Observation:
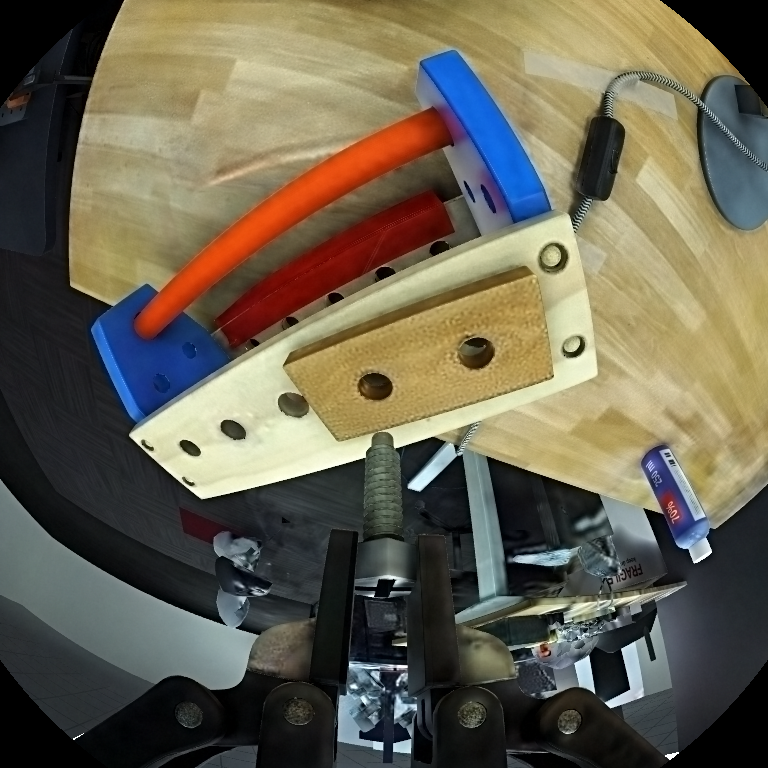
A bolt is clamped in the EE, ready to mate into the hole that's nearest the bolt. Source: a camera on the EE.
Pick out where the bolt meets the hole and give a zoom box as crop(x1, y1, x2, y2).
crop(280, 320, 490, 530)
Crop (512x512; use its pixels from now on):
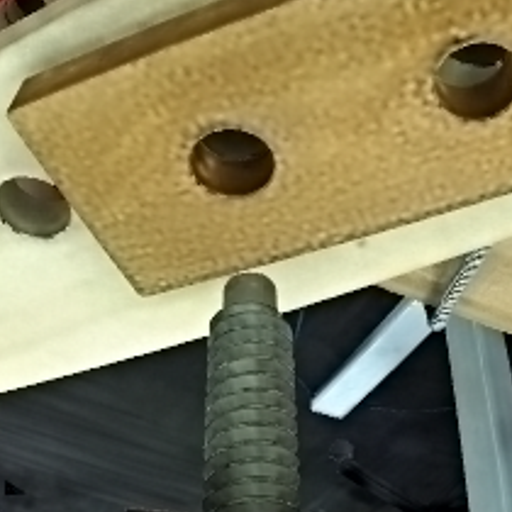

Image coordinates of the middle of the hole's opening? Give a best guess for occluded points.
[232, 165]

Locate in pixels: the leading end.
[249, 288]

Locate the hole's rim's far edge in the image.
[229, 197]

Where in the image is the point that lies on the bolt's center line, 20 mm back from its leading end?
[250, 408]

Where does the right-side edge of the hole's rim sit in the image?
[274, 169]

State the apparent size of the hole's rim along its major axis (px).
85 px

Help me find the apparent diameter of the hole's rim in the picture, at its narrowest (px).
66 px

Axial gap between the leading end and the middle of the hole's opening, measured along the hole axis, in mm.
14 mm

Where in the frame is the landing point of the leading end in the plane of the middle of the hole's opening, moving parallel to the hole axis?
[254, 218]

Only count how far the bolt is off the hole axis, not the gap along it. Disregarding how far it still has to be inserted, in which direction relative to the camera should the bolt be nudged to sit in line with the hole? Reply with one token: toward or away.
toward

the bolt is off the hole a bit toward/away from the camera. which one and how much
away, 10 mm

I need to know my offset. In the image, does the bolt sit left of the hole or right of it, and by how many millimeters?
Right of it, 4 mm

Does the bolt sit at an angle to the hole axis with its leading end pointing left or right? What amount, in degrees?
Left, 3°

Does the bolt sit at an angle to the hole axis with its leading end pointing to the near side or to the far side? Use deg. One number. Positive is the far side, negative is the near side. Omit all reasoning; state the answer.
1

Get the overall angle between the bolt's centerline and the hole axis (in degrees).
3°
